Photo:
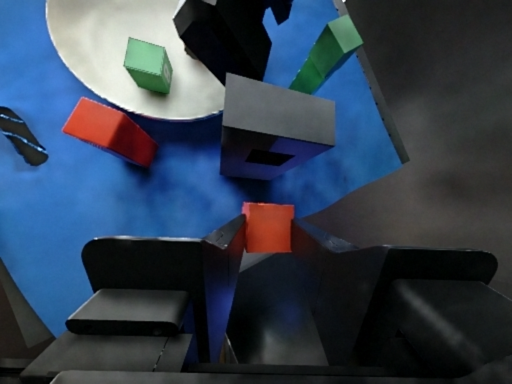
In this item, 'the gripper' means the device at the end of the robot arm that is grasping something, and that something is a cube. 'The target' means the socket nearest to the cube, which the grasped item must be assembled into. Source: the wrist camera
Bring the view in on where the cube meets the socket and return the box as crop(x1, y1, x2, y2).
crop(220, 140, 360, 280)
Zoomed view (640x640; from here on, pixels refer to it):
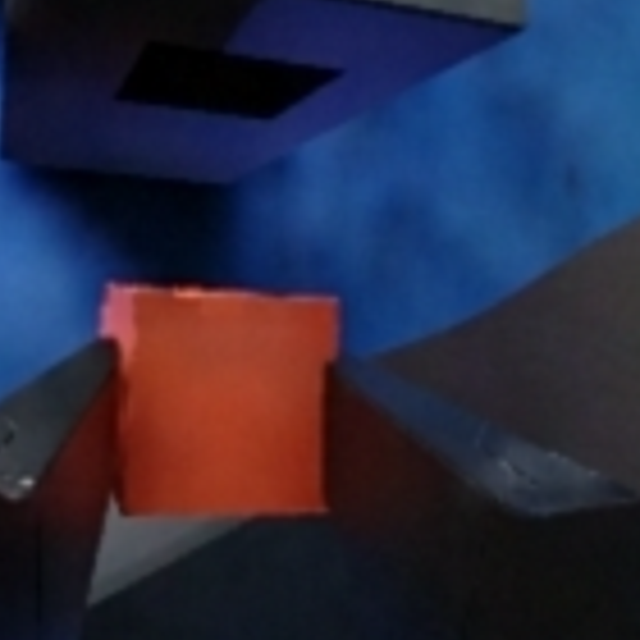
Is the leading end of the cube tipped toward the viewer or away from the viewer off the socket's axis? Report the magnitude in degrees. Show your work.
If it were straight, the cube would be seen about 88° from end-on
It's seen about 91° from end-on
Its back end leans 91 - 88 = 3° away from the viewer, so its leading end points toward the viewer
Answer: Toward, 3°
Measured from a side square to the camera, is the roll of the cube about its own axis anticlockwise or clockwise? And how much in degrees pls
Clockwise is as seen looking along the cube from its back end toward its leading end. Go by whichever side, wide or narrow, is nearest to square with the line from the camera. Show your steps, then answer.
Across its leading end, its midline runs from [118, 286] to [299, 296]
Square to the camera, that would run from [118, 286] to [307, 297]
So it's rolled about 17° clockwise
Answer: Clockwise, 17°
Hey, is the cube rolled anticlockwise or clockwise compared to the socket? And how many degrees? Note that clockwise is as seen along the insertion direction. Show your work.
Across its leading end, its midline runs from [118, 286] to [299, 296]
Matched to the socket, that would run from [118, 286] to [298, 296]
So it's rolled about 1° anticlockwise
Answer: Anticlockwise, 1°
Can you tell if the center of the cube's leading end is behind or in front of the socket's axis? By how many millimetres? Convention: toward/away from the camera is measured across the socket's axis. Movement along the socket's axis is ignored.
Unclear from this view: somewhere between 4.0 mm in front and 6.0 mm behind. I'd look again from closer, or from another side.
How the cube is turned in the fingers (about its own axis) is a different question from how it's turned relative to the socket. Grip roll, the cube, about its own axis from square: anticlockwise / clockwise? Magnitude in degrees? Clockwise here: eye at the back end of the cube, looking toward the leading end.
Clockwise, 12°
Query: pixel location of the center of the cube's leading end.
[211, 291]
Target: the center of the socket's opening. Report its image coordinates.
[219, 86]
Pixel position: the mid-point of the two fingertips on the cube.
[201, 371]
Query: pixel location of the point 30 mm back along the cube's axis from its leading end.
[201, 483]
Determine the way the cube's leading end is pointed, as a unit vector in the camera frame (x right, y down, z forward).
[0.06, -1.00, 0.06]
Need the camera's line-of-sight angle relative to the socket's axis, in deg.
71°
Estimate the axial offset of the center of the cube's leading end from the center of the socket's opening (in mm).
33.6 mm
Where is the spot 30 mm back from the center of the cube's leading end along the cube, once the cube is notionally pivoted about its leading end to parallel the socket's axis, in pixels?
[203, 486]
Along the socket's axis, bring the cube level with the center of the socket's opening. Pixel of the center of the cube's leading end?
[220, 86]
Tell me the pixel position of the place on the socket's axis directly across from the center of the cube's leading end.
[210, 291]
